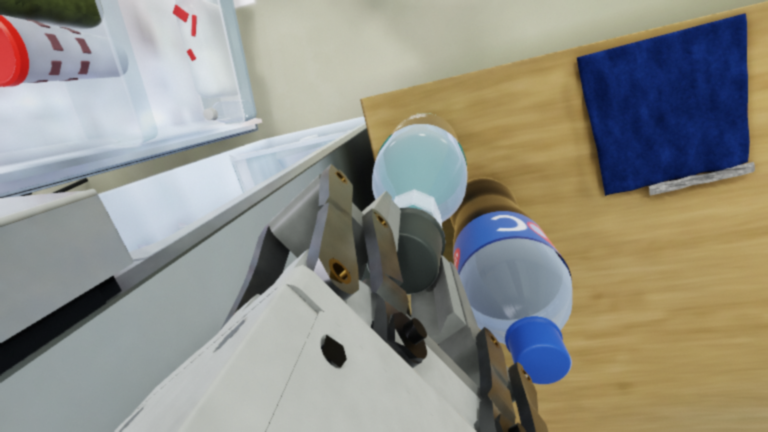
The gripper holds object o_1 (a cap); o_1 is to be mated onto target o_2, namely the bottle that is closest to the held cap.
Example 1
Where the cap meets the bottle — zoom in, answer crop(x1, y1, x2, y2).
crop(370, 180, 480, 290)
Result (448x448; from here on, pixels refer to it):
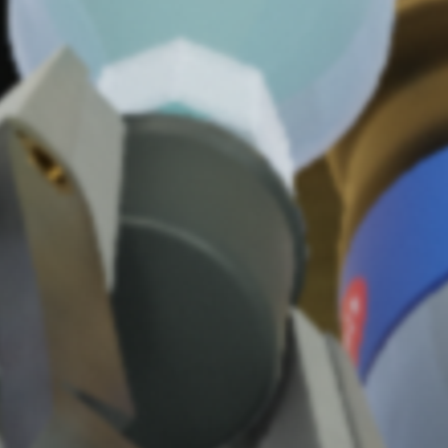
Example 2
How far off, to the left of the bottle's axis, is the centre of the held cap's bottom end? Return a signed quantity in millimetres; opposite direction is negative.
0.9
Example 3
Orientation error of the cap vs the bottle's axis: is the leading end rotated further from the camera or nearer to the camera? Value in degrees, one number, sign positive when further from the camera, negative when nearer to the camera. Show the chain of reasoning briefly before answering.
If it were straight, the cap would be seen about 26° from end-on
It's seen about 29° from end-on
Its back end leans 29 - 26 = 3° further from the camera, so its leading end points nearer to the camera
Answer: -3
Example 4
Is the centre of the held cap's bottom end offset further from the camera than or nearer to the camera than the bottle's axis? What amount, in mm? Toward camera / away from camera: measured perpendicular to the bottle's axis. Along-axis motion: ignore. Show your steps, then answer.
Leading end at [161, 245], bottle at [174, 203]
Gap along the axis ≈ 3.0 mm
Pushed straight on, it lands at [162, 235]
Its miss has a component of 33.8 px further from the camera
Scale that way ≈ 6.87 px/mm
Offset = 33.8 / 6.87 = 4.9 mm
Answer: 4.9 mm further
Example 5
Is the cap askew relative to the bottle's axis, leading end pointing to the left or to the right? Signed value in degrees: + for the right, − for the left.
5
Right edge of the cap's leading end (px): [306, 272]
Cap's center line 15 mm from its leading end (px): [142, 302]
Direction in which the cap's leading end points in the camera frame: [0.22, -0.40, 0.89]
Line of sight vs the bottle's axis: 24°
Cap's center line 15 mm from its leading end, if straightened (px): [153, 298]
